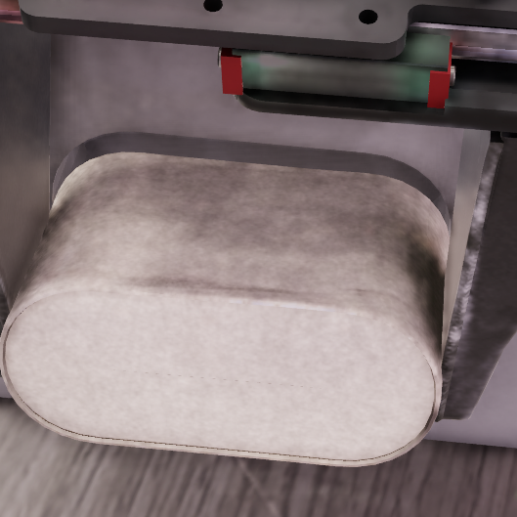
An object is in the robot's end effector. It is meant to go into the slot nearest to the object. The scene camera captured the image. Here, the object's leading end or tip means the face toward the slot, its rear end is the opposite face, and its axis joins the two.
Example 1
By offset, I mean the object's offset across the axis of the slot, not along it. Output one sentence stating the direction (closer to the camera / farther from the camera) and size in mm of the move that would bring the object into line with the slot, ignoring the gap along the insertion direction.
Move it 2 mm farther from the camera.

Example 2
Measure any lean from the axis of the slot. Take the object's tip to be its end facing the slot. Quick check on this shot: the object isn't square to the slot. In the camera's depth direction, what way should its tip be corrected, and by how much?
Toward the camera, 4°

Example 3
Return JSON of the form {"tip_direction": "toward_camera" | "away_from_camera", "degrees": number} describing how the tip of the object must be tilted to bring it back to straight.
{"tip_direction": "toward_camera", "degrees": 4}

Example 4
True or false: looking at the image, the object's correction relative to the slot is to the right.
False
